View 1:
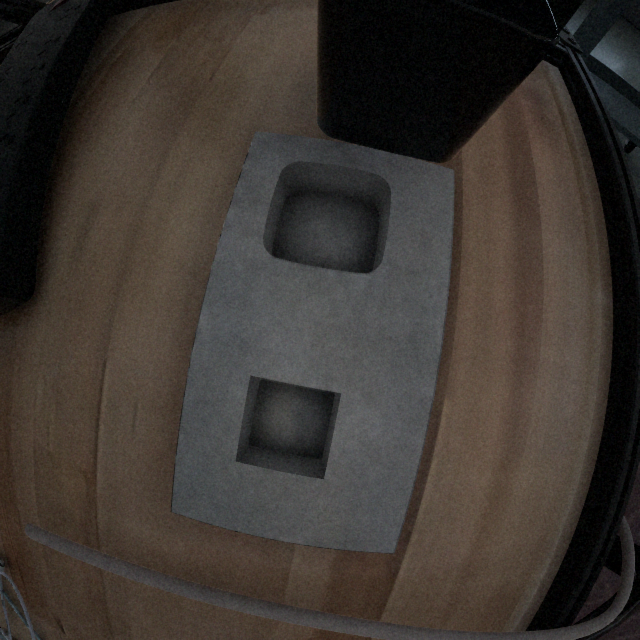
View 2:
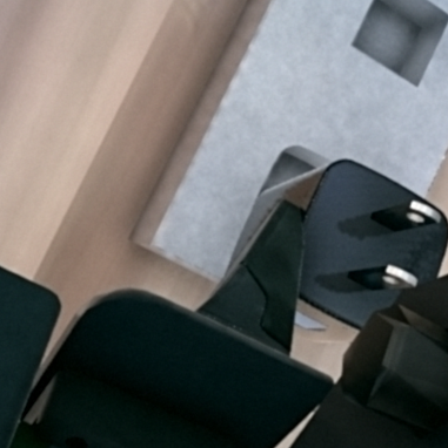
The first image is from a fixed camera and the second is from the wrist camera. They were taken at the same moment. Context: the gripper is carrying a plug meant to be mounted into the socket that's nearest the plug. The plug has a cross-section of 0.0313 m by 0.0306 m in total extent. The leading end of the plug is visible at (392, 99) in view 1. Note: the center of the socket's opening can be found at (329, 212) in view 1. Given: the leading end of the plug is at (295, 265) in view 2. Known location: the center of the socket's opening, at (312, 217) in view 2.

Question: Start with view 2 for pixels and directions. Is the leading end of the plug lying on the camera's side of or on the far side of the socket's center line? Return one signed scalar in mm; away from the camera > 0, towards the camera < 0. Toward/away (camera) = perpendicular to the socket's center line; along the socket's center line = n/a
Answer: -14.8

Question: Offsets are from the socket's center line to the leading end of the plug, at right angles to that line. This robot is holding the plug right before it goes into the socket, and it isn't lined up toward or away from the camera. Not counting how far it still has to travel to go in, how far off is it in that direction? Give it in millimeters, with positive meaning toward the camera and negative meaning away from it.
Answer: +14.8 mm

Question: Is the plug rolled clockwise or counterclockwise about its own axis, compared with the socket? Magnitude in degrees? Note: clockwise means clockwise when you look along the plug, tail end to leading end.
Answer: Counterclockwise, 0.1 degrees
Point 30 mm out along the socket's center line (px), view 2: (358, 220)
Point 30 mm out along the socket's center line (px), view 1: (337, 144)
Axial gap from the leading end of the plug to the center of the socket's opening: 30.4 mm

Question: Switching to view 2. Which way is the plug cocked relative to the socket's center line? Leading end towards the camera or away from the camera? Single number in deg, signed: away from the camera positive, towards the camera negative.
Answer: -2.0
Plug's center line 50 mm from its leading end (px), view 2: (404, 245)
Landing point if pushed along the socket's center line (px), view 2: (256, 257)

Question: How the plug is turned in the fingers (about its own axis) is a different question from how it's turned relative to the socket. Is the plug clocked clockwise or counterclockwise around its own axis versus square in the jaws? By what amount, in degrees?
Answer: Counterclockwise, 1.1 degrees
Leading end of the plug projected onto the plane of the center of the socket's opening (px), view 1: (371, 171)

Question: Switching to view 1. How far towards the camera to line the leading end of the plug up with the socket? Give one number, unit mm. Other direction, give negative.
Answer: 17.1

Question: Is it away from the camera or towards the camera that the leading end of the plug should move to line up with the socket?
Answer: Towards
